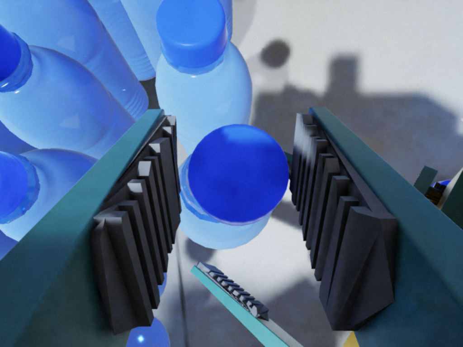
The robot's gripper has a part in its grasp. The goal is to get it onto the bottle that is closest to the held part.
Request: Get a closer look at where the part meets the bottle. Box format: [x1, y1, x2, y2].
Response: [120, 80, 330, 290]
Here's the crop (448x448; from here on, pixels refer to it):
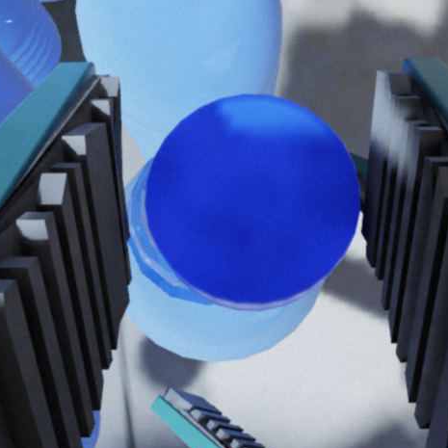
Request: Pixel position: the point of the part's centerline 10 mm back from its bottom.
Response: [252, 198]
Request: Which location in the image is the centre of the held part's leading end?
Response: [251, 212]
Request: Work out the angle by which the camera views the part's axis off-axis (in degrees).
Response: 11°
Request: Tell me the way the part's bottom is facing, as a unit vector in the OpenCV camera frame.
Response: [0.01, 0.21, 0.98]
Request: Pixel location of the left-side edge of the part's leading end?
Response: [154, 212]
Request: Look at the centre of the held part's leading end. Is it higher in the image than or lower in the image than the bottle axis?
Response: lower
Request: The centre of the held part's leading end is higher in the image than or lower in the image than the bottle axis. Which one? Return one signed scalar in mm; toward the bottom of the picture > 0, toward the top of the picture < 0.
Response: 3
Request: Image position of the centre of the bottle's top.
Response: [203, 206]
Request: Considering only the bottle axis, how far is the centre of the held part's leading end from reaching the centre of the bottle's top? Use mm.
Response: Hard to tell when looking along the axis: probably 7 to 19 mm. A side view would help.
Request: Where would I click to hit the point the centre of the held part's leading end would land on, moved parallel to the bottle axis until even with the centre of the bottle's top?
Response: [250, 222]
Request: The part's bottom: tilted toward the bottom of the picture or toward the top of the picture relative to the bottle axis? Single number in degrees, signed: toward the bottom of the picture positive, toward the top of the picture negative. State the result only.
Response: 1
